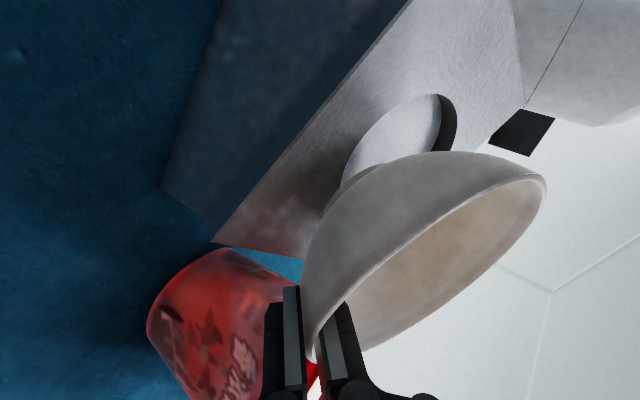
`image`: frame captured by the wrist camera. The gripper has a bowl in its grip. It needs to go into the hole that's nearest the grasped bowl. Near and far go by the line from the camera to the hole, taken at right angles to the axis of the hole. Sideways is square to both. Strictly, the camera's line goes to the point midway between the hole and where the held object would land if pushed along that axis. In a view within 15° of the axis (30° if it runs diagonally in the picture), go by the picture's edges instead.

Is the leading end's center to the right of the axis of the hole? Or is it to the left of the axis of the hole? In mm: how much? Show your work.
Leading end at (364, 205), hole at (400, 163)
Gap along the axis ≈ 10.0 mm
Pushed straight in, it lands at (355, 193)
Its miss has a component of 53.8 px left
Scale that way ≈ 1.79 px/mm
Offset = 53.8 / 1.79 = 30.1 mm
So: 30.1 mm left
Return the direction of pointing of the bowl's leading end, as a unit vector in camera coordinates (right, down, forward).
[-0.45, -0.66, 0.61]
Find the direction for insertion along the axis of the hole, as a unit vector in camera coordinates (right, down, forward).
[-0.44, -0.65, 0.61]
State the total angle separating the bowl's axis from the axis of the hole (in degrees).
1
